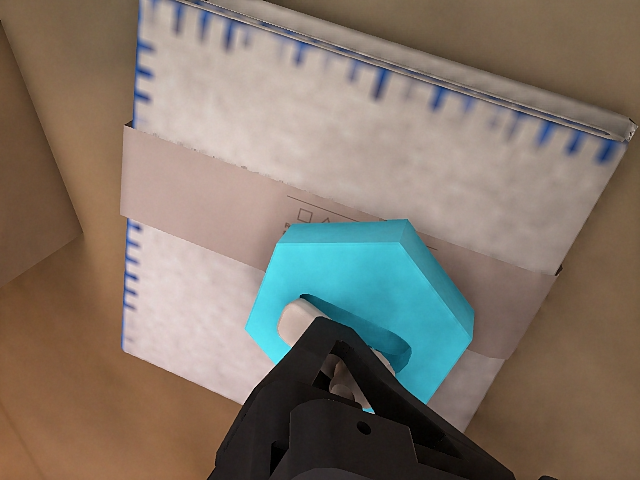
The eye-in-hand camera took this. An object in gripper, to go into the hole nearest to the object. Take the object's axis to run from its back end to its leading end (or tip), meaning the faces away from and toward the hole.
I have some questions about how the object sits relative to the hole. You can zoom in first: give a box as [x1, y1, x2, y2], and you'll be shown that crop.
[210, 260, 430, 480]
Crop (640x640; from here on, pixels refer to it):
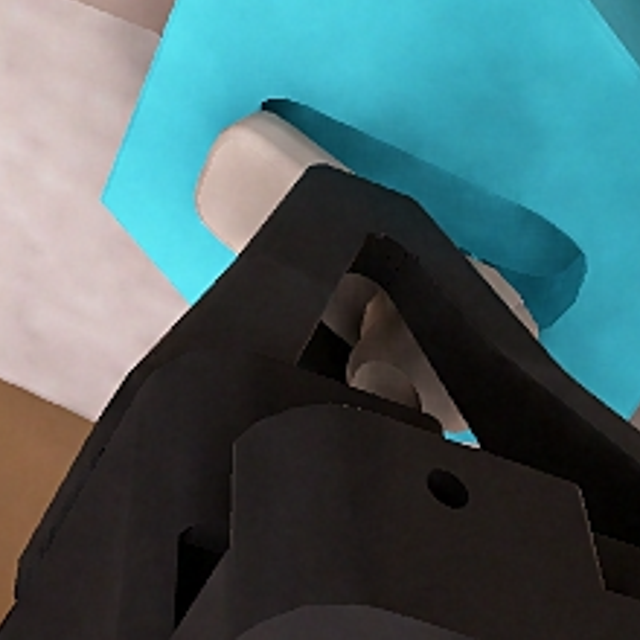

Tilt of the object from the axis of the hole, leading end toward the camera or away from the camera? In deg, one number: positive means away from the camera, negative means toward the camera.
4

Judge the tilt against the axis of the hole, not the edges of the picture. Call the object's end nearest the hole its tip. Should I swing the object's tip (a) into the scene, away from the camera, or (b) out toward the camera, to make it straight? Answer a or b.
b

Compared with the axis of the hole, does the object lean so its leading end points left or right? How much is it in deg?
Right, 19°

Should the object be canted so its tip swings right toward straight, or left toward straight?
Left

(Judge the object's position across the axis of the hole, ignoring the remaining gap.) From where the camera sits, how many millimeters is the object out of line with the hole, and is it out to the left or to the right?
1.6 mm, to the left

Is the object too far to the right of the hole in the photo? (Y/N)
N

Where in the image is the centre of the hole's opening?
(406, 217)

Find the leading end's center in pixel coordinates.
(378, 252)

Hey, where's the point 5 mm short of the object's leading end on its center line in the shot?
(356, 269)

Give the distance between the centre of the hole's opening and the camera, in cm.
20.2 cm

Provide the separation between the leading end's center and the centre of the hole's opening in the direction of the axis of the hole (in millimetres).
8.6 mm

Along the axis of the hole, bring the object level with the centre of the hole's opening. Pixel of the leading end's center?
(395, 210)
